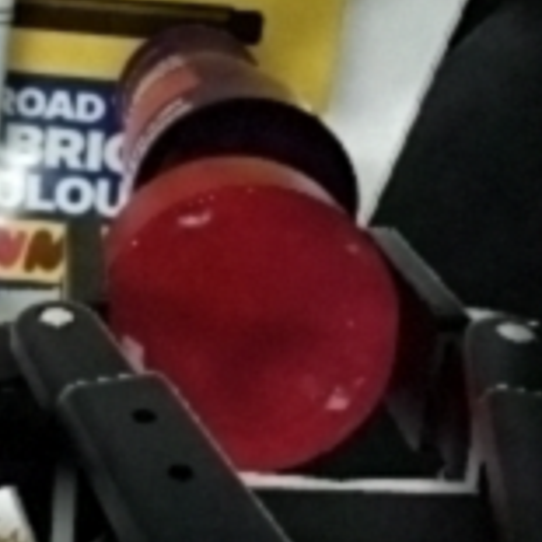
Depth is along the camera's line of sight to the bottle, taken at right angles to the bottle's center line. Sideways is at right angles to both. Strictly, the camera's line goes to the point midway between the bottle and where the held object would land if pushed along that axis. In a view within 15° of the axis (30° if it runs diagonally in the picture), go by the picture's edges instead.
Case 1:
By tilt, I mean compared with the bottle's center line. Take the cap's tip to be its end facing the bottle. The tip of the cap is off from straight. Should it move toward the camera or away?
toward
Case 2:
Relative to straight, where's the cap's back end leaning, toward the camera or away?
It's leaning toward the camera.
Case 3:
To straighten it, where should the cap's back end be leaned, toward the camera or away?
It should be leaned away from the camera.
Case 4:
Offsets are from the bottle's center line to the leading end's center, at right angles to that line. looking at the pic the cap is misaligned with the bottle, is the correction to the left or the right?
to the right
